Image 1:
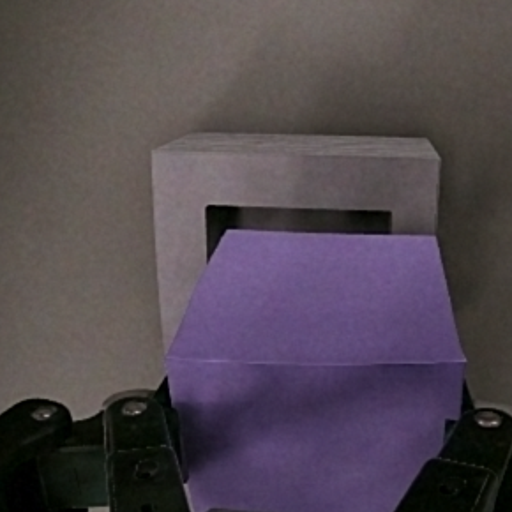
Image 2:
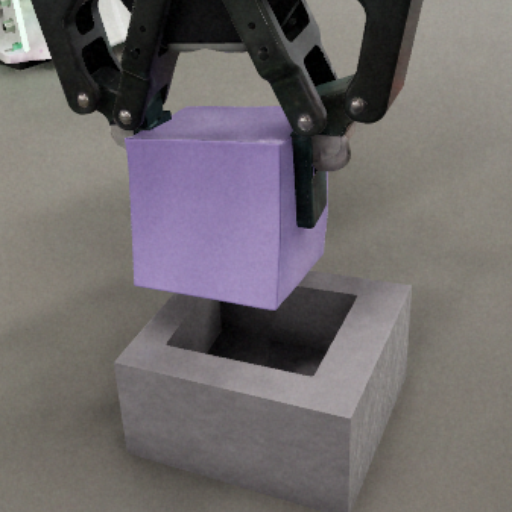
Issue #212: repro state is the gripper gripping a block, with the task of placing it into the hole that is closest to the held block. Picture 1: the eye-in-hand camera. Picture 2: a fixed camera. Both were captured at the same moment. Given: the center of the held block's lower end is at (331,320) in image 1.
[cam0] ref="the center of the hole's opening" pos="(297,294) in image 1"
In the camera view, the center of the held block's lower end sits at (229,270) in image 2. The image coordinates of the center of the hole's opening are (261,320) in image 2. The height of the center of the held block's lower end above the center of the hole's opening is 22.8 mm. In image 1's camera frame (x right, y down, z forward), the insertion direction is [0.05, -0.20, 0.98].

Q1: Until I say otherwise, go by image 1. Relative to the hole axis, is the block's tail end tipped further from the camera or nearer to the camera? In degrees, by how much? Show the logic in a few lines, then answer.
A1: If it were straight, the block would be seen about 25° from end-on
It's seen about 32° from end-on
Its tail end leans 32 - 25 = 7° further from the camera, so its leading end points nearer to the camera
=> Further, 7°
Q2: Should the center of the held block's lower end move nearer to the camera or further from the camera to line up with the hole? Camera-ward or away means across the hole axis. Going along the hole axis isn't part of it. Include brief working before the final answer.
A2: Image 1: leading end at (331,320), hole at (297,294)
Image 2: leading end at (229,270), hole at (261,320)
Let g be the gap along the axis, d the offset away from image 1's camera, and s the offset to the right in image 1
s ≈ 12.3 mm
In image 1 it looks 4.8 mm out along the axis: 0.39 g + 0.92 d - 0.07 s = 4.8
In image 2 it looks 21.0 mm out along the axis: 0.83 g + 0.47 d + 0.3 s = 21.0
Solving: g = 22.9 mm, d = -3.5 mm
=> Further
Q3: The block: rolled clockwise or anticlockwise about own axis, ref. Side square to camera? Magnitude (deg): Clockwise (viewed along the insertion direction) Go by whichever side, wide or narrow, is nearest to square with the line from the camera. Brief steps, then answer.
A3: Across its leading end, its midline runs from (232,315) to (432,323)
Square to the camera, that would run from (231,307) to (430,331)
So it's rolled about 6° anticlockwise
=> Anticlockwise, 6°
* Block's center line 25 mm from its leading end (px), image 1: (325,369)
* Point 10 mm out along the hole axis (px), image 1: (294,305)
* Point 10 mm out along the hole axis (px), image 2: (260,300)
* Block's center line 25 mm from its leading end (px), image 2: (229,213)
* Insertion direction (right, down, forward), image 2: [0.15, 0.86, 0.49]
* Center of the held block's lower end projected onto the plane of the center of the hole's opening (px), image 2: (232,316)
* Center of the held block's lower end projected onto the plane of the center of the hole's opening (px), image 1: (335,292)
